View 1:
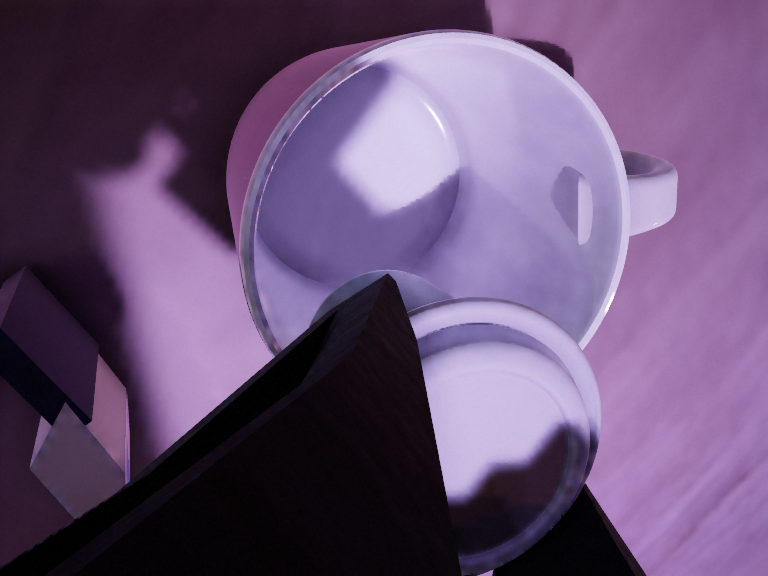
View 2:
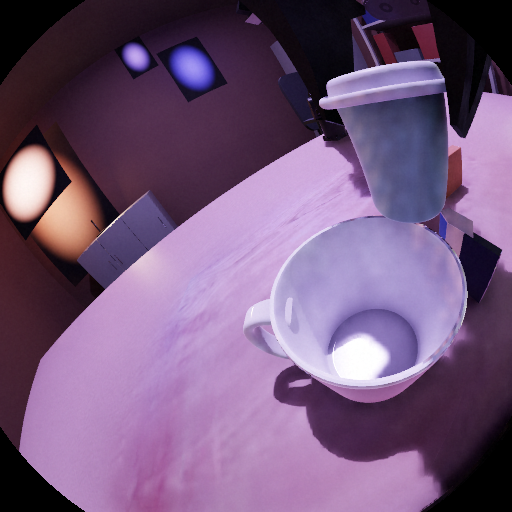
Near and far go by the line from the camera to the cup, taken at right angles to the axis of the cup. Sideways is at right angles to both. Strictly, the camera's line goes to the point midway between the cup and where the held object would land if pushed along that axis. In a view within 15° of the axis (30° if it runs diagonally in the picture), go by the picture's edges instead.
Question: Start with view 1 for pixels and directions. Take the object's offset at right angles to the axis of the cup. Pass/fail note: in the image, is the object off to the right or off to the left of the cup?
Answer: Off to the left
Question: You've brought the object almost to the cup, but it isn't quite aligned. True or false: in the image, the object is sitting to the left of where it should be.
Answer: True
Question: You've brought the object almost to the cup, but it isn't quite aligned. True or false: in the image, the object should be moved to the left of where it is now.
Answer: False
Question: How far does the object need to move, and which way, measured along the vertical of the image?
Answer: 8.0 mm toward the top
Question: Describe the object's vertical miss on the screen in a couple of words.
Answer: Too far down
